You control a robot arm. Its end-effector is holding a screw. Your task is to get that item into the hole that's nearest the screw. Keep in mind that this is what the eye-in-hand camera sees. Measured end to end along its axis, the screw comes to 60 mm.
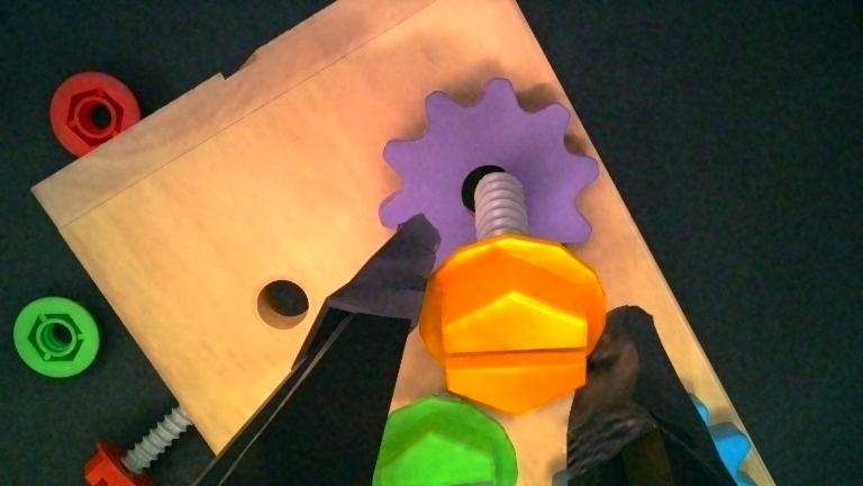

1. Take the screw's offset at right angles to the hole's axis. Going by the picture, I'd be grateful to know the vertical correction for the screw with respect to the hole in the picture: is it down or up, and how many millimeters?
Down, 1 mm
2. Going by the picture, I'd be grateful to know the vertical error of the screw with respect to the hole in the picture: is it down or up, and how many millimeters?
Up, 1 mm
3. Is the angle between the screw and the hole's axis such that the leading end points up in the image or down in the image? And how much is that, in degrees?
21.2 deg up
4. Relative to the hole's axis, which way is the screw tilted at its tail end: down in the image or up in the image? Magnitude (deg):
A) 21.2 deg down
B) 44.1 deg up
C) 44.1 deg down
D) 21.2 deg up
A
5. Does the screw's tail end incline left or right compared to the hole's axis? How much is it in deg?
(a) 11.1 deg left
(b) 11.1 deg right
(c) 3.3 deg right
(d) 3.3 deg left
d
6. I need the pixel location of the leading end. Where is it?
(499, 191)
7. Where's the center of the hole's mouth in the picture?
(489, 192)
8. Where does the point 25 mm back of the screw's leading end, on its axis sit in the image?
(505, 250)
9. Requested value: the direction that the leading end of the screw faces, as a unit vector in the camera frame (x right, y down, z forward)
[0.03, -0.54, 0.84]
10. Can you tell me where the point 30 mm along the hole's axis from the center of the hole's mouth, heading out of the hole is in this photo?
(505, 212)
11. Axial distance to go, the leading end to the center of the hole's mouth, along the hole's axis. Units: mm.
Unclear from nearly end-on: roughly 0 to 14 mm. A side view would settle it.
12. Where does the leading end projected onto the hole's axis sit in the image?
(491, 195)
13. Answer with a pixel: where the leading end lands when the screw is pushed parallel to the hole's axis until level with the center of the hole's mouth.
(497, 189)
